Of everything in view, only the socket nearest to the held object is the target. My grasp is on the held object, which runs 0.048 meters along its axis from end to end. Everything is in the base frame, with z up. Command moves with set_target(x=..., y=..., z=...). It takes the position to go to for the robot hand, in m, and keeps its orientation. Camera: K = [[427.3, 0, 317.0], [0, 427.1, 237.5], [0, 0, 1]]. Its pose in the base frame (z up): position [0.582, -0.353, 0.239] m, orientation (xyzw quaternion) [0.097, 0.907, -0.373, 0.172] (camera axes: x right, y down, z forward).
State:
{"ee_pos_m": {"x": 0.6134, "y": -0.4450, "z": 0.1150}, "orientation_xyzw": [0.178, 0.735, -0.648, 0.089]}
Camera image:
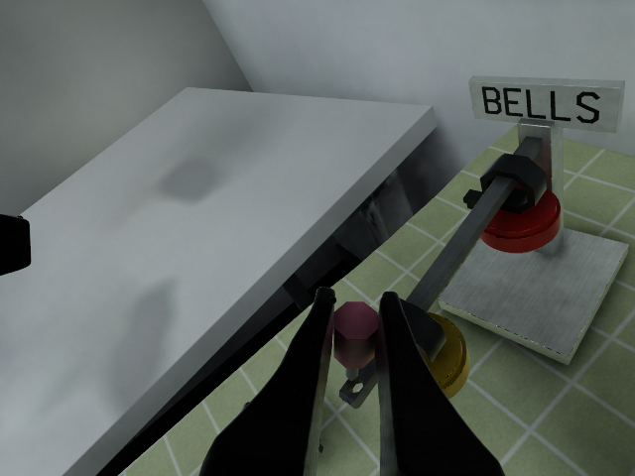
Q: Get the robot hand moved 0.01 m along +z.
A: set_target(x=0.6134, y=-0.4450, z=0.1250)

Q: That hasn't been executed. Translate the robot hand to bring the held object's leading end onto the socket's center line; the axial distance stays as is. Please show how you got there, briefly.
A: Now at {"x": 0.6134, "y": -0.4450, "z": 0.1150}
Move by {"x": 0.0000, "y": 0.0006, "z": 0.0000}
x: 0.6134 + 0.0000 = 0.6134
y: -0.4450 + 0.0006 = -0.4444
z: 0.1150 + 0.0000 = 0.1150
So: set_target(x=0.6134, y=-0.4444, z=0.1150)

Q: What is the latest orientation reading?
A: [0.178, 0.735, -0.648, 0.089]
